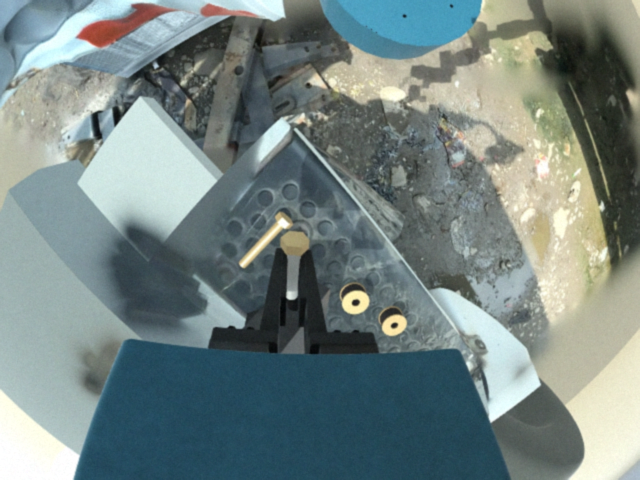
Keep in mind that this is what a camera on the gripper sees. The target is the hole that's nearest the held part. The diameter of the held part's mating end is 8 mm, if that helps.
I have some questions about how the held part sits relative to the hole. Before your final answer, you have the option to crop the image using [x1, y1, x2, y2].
[240, 250, 350, 360]
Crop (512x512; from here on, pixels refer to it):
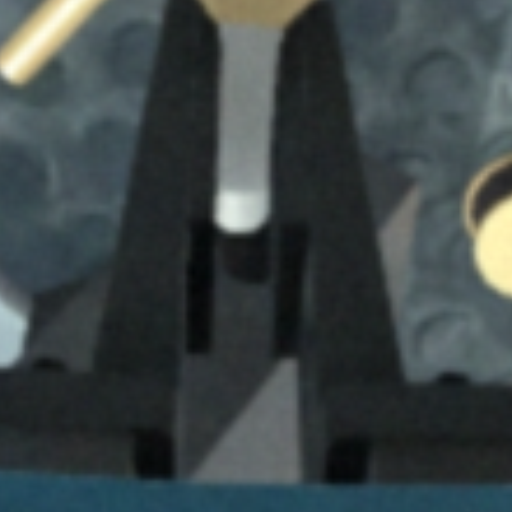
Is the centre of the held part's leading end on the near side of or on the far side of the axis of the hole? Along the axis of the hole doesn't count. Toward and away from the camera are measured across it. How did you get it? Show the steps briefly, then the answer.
Leading end at (239, 212), hole at (256, 252)
Gap along the axis ≈ 20.4 mm
Pushed straight in, it lands at (236, 302)
Its miss has a component of 50.9 px to the near side
Scale that way ≈ 5.07 px/mm
Offset = 50.9 / 5.07 = 10.0 mm
Answer: Near side
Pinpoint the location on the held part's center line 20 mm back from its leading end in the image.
(245, 108)
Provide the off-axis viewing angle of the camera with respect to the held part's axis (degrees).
42
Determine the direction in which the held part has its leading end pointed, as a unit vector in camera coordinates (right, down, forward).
[-0.10, 0.79, 0.60]
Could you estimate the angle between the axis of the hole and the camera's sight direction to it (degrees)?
40
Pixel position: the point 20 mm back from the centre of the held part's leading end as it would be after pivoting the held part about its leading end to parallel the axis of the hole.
(242, 108)
